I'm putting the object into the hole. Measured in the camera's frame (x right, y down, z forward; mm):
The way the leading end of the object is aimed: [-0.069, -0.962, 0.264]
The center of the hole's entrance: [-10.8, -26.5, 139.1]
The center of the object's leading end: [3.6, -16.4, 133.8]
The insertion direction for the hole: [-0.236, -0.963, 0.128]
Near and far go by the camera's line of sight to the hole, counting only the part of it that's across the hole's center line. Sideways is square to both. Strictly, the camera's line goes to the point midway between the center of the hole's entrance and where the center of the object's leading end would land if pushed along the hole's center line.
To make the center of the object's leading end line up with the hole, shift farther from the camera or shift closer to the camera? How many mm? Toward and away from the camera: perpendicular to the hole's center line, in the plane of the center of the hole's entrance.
farther, 3.5 mm

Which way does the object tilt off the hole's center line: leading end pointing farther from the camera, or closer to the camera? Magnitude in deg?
farther, 8°

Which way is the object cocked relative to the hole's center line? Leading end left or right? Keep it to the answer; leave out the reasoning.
right

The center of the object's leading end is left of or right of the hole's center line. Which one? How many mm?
right, 11.7 mm
